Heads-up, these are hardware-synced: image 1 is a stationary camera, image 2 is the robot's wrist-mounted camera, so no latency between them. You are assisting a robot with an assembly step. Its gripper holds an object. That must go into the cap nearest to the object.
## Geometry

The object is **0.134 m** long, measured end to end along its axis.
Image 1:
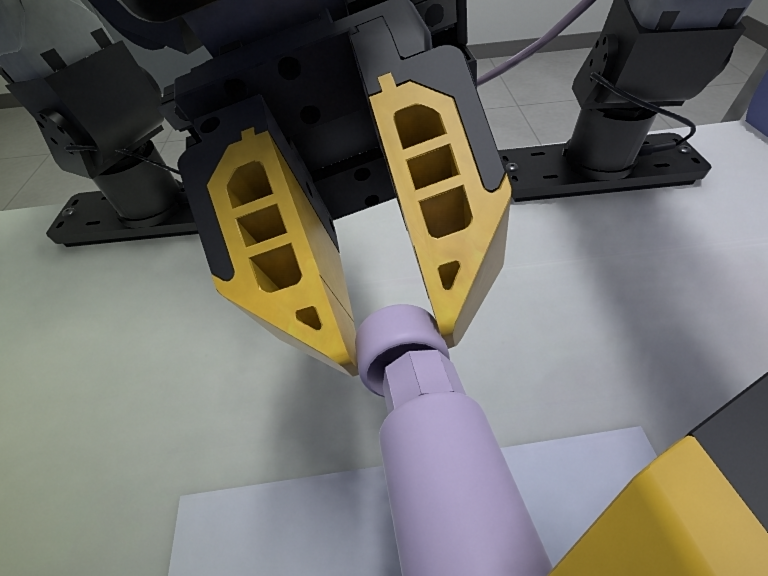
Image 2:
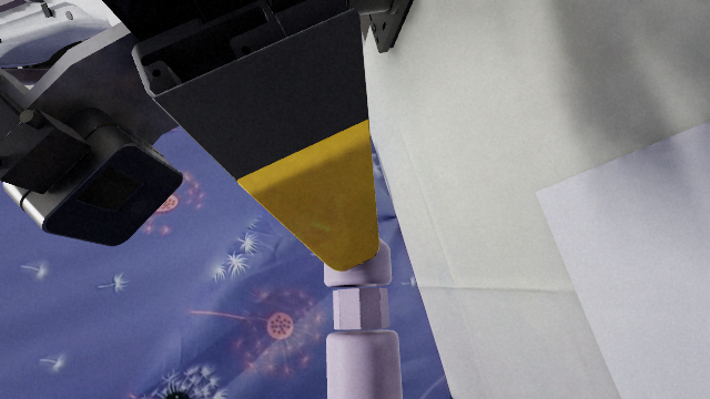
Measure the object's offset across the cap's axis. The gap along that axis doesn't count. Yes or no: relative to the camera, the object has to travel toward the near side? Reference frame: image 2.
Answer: No

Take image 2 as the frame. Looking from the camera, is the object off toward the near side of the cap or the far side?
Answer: Near side
